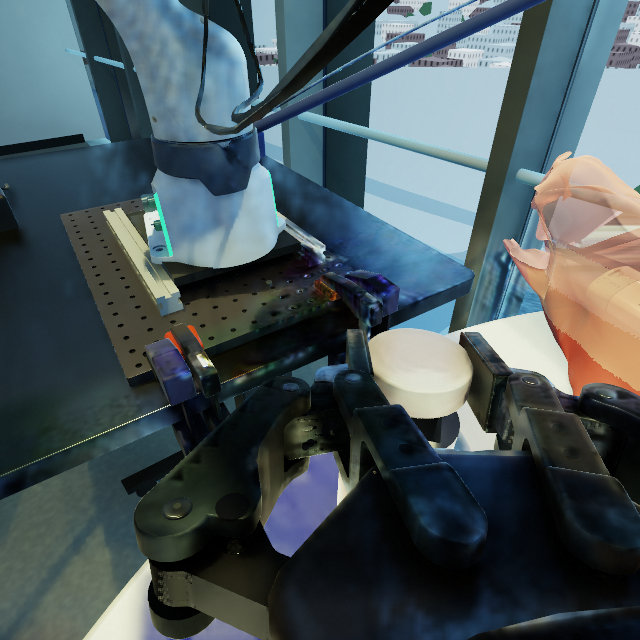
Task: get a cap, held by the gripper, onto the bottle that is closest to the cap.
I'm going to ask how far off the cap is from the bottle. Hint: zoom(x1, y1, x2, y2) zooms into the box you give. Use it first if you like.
zoom(320, 300, 520, 500)
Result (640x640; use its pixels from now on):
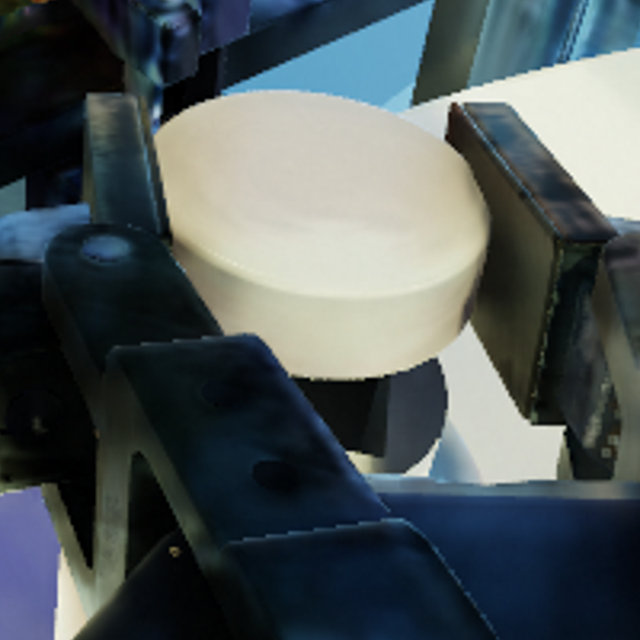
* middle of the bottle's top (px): [302, 370]
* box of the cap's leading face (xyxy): [132, 165, 474, 383]
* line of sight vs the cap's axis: 52°
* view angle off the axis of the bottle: 41°
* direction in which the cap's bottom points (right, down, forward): [-0.02, 0.86, 0.51]
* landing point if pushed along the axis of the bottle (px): [283, 341]

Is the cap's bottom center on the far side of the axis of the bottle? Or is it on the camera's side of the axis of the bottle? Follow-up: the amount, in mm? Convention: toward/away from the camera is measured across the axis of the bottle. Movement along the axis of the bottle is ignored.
far side, 3.8 mm

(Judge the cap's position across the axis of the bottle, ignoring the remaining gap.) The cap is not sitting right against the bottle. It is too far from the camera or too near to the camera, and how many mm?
Too far from the camera, by 3.8 mm.

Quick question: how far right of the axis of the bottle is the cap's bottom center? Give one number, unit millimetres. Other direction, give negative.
-2.9

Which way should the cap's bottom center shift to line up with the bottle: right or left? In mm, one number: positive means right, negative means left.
+2.9

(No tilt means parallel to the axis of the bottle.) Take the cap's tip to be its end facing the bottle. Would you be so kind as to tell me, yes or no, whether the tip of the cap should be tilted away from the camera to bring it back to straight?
Yes

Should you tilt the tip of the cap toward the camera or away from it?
away

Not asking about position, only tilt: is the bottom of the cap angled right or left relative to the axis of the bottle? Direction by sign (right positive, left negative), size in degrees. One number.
+1
